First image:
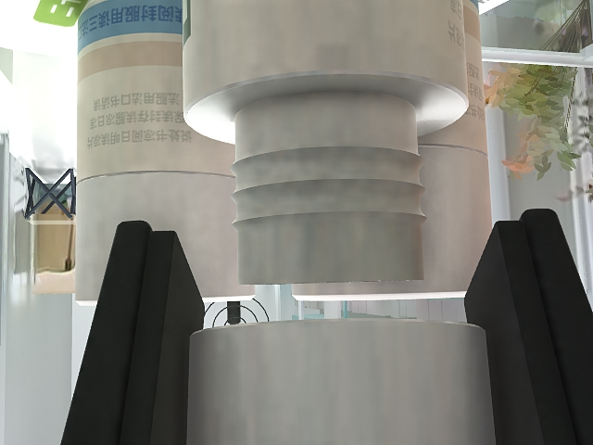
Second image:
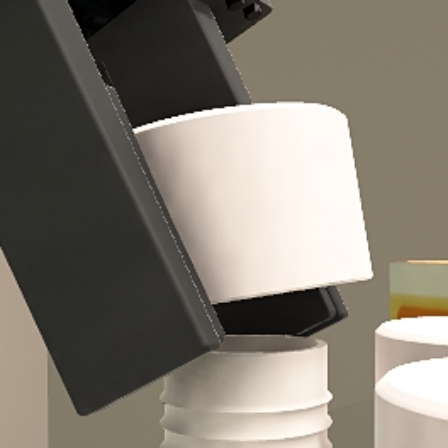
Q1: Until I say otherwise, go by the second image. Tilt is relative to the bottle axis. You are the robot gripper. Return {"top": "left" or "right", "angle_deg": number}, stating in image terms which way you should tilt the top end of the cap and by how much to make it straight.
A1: {"top": "right", "angle_deg": 9}
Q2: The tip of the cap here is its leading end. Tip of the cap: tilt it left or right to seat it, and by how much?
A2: Left by 9°
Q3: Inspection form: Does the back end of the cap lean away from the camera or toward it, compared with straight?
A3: The back end leans 4° away from the camera.
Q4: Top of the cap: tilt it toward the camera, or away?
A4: Toward
